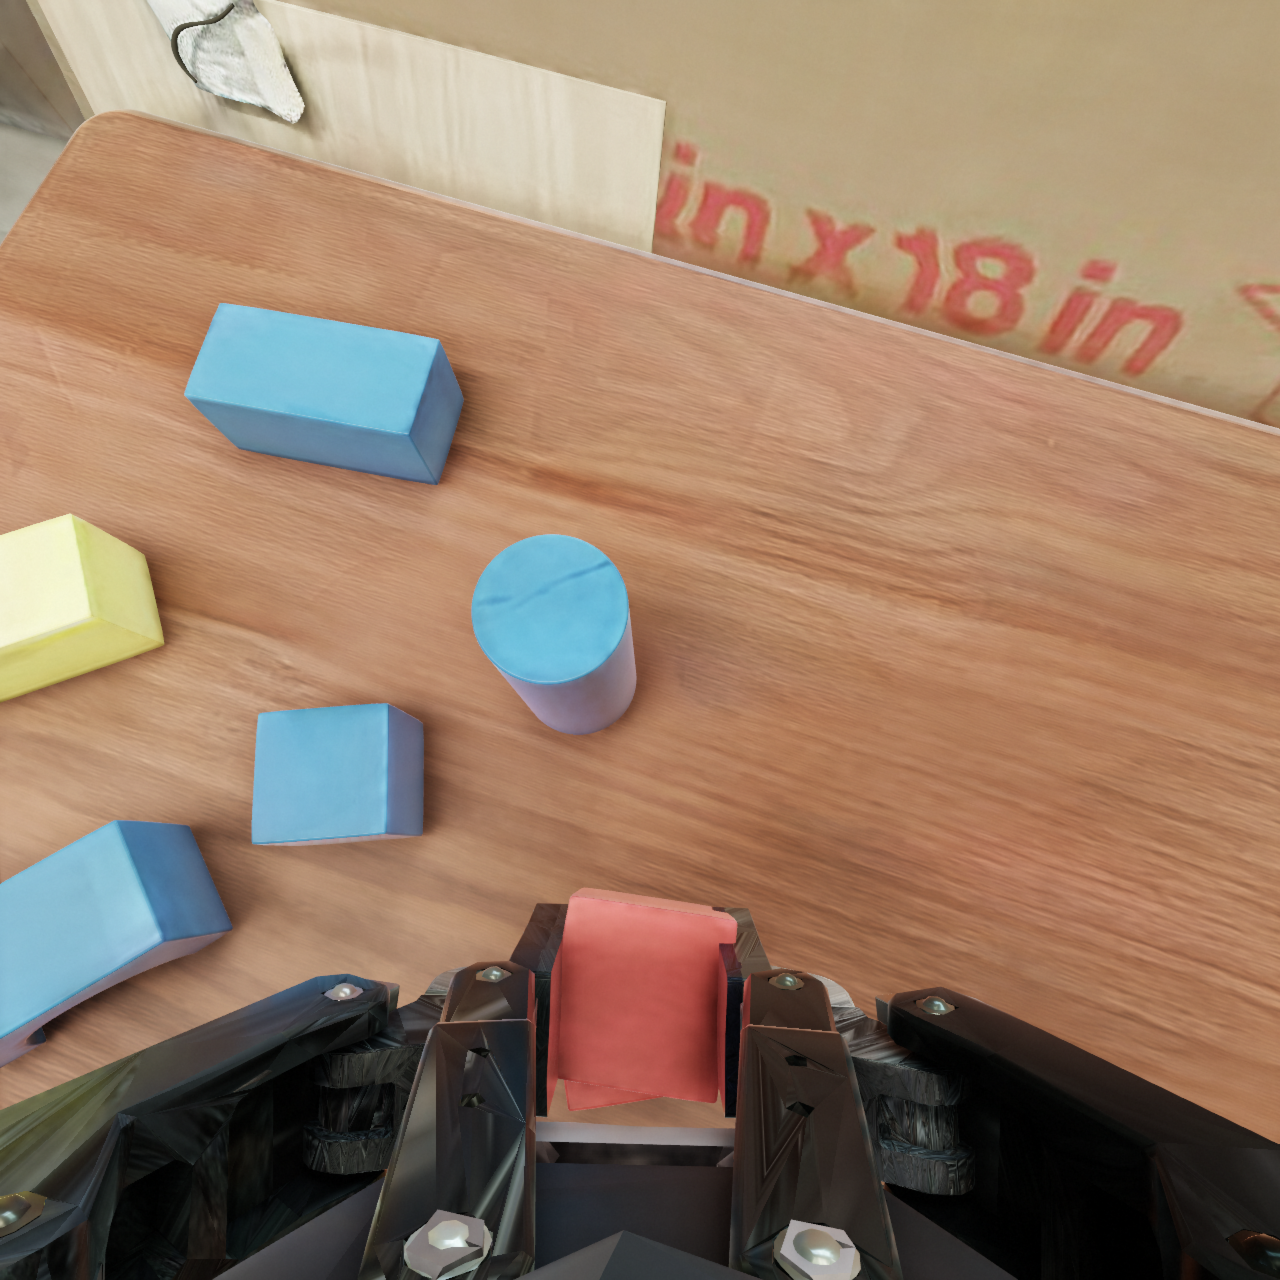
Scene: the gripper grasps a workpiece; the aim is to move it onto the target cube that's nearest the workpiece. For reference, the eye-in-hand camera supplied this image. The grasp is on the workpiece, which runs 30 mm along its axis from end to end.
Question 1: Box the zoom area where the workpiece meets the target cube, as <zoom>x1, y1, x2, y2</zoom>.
<zoom>370, 750, 900, 1280</zoom>
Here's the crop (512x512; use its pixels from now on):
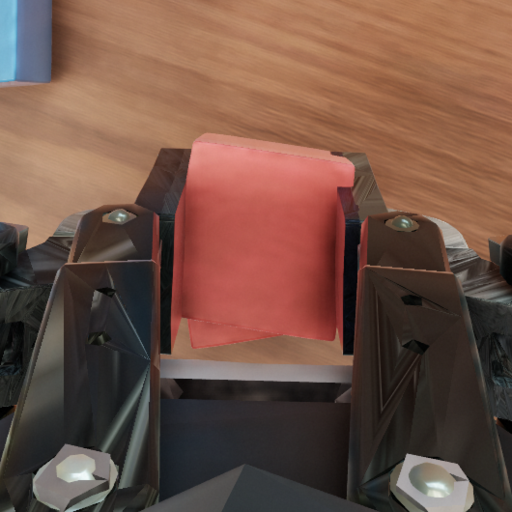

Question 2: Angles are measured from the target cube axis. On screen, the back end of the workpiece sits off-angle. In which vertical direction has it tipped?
Down

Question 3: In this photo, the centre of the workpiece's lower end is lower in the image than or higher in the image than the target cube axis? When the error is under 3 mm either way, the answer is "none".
Higher

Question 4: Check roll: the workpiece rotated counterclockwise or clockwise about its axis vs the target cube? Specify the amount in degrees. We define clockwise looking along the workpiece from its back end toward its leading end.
Clockwise, 17.5 deg

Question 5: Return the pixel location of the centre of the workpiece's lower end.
(262, 212)

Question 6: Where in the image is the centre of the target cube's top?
(250, 261)

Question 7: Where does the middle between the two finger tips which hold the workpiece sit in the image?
(262, 199)

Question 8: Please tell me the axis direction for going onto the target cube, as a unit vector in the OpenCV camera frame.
[0.02, 0.26, 0.96]

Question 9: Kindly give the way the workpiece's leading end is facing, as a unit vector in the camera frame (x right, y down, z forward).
[0.01, 0.24, 0.97]

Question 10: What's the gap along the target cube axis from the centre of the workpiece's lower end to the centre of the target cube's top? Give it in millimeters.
Hard to tell from nearly end-on: probably 0 to 16 mm. A look from the side would help.

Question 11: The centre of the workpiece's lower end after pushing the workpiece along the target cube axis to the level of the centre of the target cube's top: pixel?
(262, 212)
